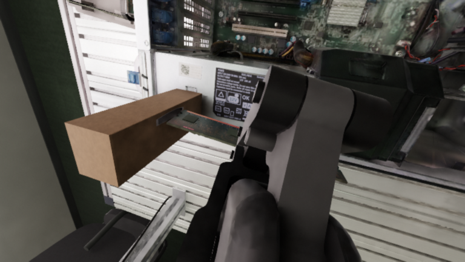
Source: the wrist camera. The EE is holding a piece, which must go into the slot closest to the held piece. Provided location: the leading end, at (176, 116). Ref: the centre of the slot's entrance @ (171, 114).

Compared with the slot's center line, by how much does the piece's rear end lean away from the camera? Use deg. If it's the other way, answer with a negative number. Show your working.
If it were straight, the piece would be seen about 61° from end-on
It's seen about 69° from end-on
Its rear end leans 69 - 61 = 8° further from the camera, so its leading end points nearer to the camera
Answer: 8
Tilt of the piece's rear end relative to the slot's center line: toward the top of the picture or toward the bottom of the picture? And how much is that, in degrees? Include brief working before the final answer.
Leading end at (176, 116)
50 mm back along its center line: (235, 135)
If it were straight, that would be at (236, 130)
The difference has a component of 5.5 px toward the bottom of the picture
At about 1.31 px/mm, that's 5.5 / 1.31 = 4.2 mm
Its rear end leans asin(4.2 / 50) = 5° that way, so its leading end points toward the top of the picture
Answer: 5° down
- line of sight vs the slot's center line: 59°
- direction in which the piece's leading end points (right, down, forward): [-0.95, -0.31, 0.05]
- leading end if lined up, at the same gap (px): (176, 115)
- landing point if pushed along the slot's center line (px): (171, 114)
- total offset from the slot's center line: 0.2 mm
